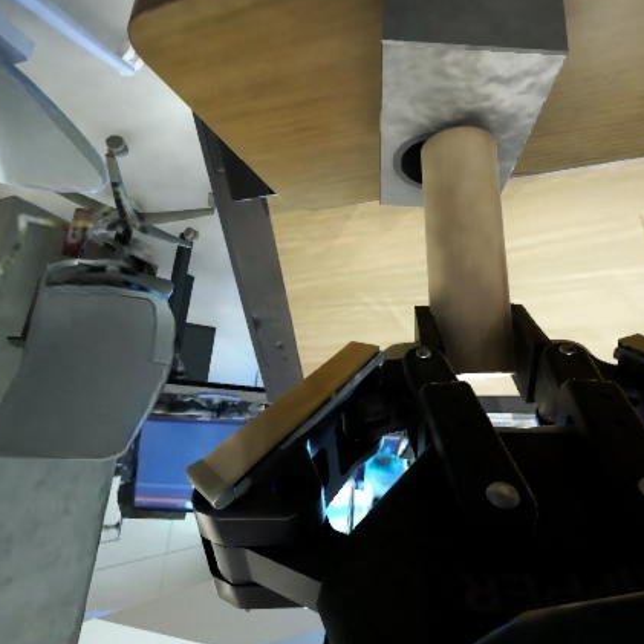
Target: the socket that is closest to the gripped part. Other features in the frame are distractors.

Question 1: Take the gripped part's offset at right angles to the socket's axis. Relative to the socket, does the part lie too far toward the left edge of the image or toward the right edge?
It lies too far toward the right edge.
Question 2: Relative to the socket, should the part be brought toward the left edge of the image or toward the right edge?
It should be brought toward the left edge.
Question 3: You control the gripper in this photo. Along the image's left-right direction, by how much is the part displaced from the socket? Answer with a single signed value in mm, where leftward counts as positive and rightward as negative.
-9 mm
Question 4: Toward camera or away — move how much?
12 mm away from the camera.
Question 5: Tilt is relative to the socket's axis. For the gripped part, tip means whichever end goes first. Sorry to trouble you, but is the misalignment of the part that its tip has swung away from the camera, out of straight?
No
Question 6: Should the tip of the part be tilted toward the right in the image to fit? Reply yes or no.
yes
